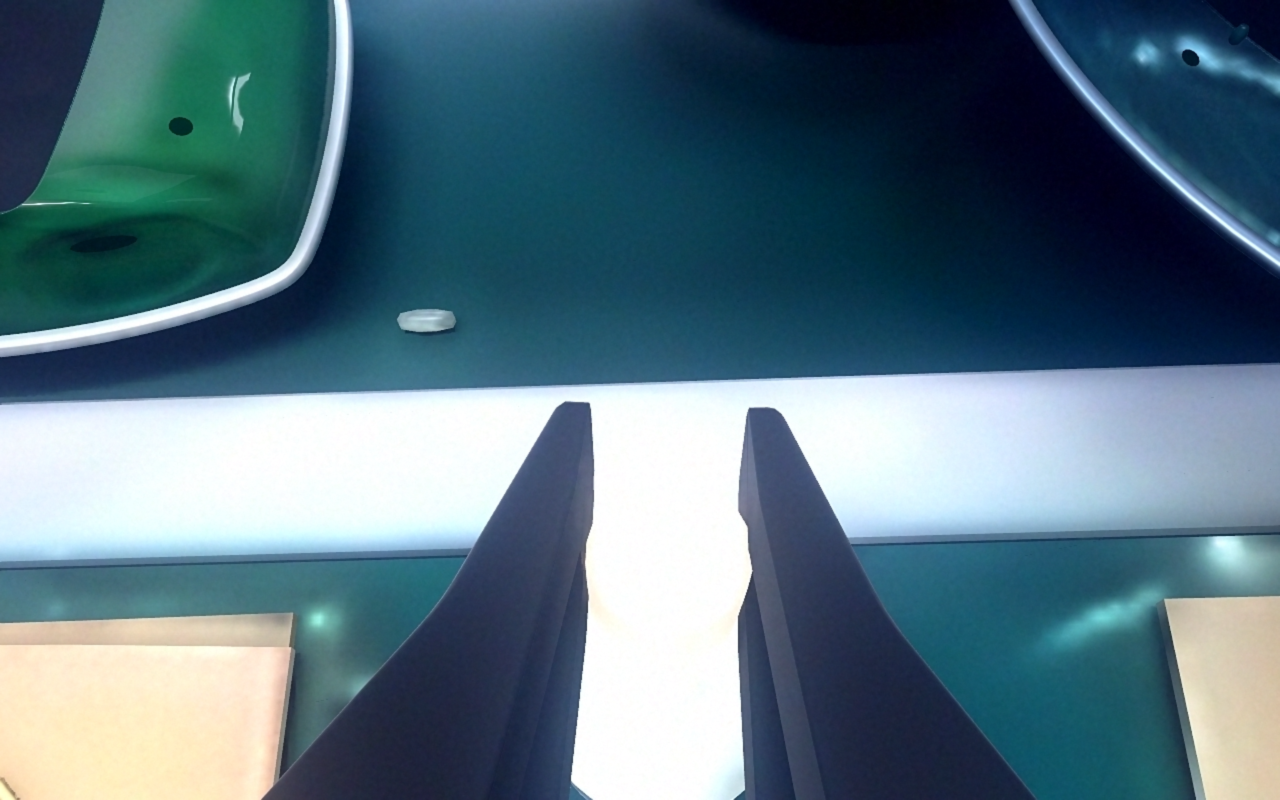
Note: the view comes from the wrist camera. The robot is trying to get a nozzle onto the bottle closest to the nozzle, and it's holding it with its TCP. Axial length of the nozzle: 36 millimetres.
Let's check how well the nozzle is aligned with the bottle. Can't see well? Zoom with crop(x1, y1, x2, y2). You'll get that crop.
crop(450, 330, 920, 800)
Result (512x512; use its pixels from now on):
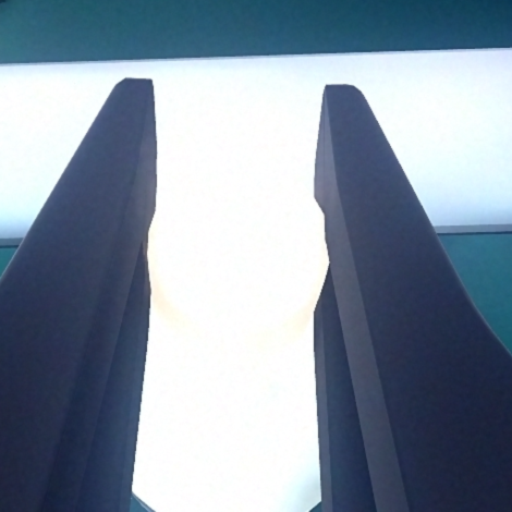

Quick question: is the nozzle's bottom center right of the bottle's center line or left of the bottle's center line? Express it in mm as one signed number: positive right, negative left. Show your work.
Bottom at (233, 287), bottle at (233, 338)
Gap along the axis ≈ 39.6 mm
Pushed straight on, it lands at (234, 365)
Its miss has a component of 0.7 px right
Scale that way ≈ 7.36 px/mm
Offset = 0.7 / 7.36 = 0.1 mm
=> 0.1

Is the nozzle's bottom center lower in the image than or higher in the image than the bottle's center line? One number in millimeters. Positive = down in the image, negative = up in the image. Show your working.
Bottom at (233, 287), bottle at (233, 338)
Gap along the axis ≈ 39.6 mm
Pushed straight on, it lands at (234, 365)
Its miss has a component of 27.0 px down in the image
Scale that way ≈ 7.41 px/mm
Offset = 27.0 / 7.41 = 3.6 mm
=> 3.6

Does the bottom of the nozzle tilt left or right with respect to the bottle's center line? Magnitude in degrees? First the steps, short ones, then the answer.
Bottom at (233, 287)
30 mm back along its center line: (233, 203)
If it were straight, that would be at (232, 187)
The difference has a component of 0.8 px right
At about 12.62 px/mm, that's 0.8 / 12.62 = 0.1 mm
Its rear end leans asin(0.1 / 30) = 0° that way
=> 0°

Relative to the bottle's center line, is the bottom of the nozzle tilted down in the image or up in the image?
Up

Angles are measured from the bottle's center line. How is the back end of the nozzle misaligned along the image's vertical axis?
Tilted down

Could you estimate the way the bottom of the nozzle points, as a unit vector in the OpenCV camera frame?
[0.02, 0.40, 0.92]
